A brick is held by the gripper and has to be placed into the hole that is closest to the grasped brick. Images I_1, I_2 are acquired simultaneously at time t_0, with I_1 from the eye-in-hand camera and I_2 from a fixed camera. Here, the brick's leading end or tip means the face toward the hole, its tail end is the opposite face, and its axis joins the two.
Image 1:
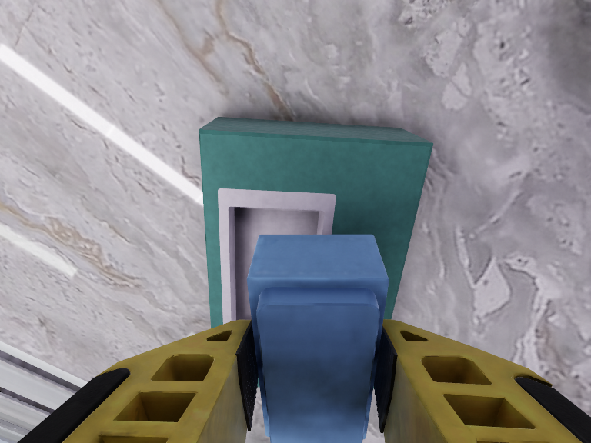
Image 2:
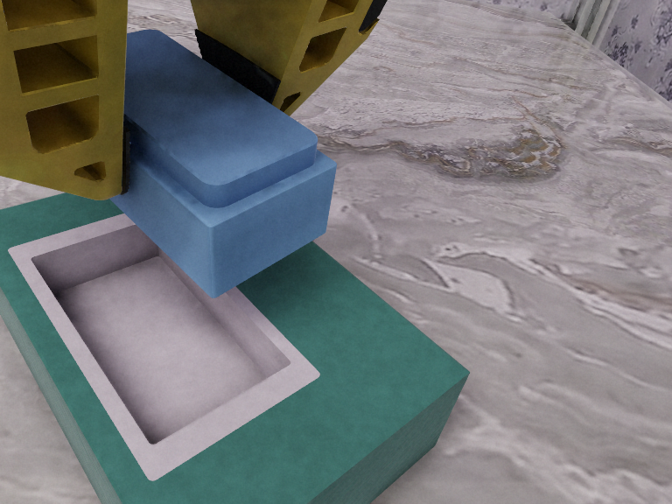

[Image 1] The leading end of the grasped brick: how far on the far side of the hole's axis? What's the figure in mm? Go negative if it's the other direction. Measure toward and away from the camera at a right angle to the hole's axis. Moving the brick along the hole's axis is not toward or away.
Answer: -5
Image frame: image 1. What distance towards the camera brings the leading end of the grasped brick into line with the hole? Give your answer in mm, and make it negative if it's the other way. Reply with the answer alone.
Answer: -5
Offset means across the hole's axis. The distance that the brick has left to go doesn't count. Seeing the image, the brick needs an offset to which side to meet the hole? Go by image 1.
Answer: The left
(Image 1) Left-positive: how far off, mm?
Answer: -14 mm
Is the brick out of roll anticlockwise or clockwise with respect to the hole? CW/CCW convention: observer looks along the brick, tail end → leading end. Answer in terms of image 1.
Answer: Anticlockwise
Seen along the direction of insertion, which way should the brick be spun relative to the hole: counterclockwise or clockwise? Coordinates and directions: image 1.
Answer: It should be spun clockwise.
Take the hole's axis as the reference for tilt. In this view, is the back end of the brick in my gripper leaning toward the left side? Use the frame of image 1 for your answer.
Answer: Yes
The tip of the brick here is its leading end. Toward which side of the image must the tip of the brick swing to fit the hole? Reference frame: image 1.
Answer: Left
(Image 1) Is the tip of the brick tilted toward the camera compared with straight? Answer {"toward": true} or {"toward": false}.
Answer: {"toward": true}
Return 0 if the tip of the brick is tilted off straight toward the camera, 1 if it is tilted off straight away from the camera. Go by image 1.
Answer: 0
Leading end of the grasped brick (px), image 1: x=315, y=319
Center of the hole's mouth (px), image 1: x=273, y=285
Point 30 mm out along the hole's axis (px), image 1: x=271, y=341
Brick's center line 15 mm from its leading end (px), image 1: x=315, y=359
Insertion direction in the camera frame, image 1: [-0.03, -0.42, 0.91]
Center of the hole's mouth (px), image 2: x=153, y=307
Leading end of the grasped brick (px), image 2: x=186, y=187
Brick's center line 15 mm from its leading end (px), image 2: x=181, y=132
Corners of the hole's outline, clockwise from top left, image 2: x=29, y=258, x=155, y=218, x=292, y=363, x=151, y=446
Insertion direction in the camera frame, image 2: [-0.14, 0.77, 0.62]
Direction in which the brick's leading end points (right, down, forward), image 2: [-0.14, 0.71, 0.69]
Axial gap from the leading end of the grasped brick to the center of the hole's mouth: 27 mm
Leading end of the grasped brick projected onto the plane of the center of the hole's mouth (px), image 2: x=190, y=272
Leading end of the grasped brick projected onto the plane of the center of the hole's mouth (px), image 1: x=309, y=272
